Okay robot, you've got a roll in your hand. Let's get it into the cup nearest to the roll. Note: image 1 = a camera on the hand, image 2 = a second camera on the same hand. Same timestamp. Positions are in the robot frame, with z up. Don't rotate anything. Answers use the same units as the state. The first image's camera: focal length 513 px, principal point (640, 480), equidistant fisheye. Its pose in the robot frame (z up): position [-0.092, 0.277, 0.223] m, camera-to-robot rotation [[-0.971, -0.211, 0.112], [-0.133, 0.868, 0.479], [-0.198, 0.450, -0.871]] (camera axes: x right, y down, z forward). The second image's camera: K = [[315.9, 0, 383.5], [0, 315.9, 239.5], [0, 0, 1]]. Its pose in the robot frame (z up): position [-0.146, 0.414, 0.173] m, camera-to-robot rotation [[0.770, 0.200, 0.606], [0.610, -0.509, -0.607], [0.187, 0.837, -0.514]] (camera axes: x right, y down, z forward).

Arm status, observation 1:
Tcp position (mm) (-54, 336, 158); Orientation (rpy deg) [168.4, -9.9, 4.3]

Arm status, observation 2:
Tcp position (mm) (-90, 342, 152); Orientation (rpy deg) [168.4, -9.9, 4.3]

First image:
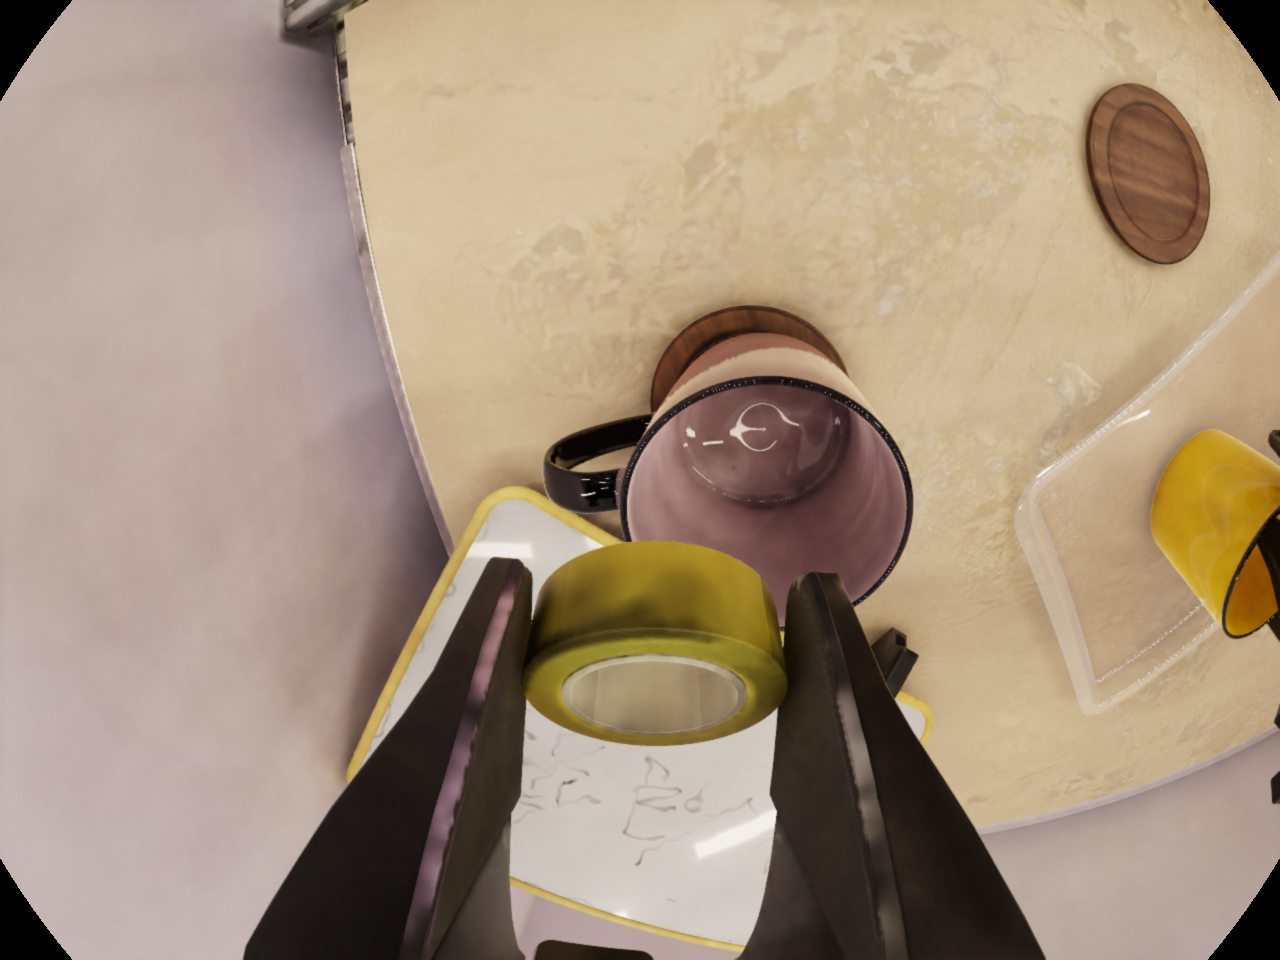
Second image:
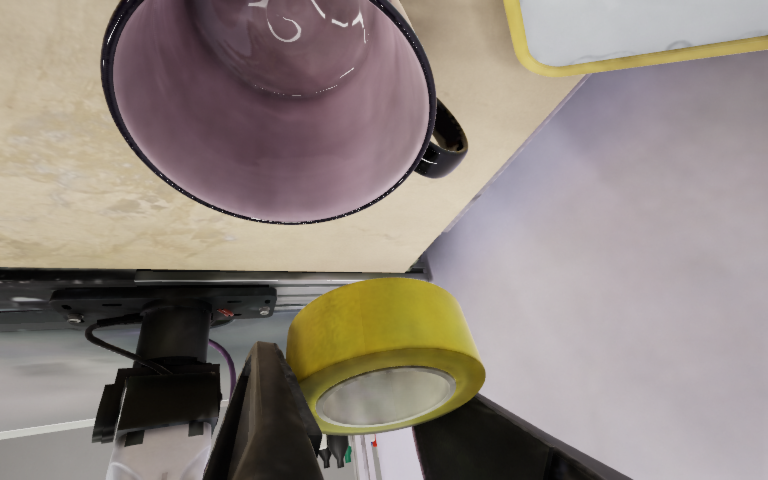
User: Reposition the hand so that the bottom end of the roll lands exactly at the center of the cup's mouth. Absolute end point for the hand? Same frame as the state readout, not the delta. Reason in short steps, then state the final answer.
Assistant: Now at (-90, 342, 152)
Move by (-25, 7, -58)
x: -90 - 25 = -115
y: 342 + 7 = 349
z: 152 - 58 = 94
Final answer: (-115, 349, 94)
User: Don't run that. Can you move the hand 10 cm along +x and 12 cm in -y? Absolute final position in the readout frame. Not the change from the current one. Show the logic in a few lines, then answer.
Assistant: Now at (-90, 342, 152)
Move by (100, -120, 0)
x: -90 + 100 = 10
y: 342 - 120 = 222
z: 152 + 0 = 152
Final answer: (10, 222, 152)
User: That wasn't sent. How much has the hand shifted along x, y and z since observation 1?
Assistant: (-36, 6, -6)
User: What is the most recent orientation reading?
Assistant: [168.4, -9.9, 4.3]
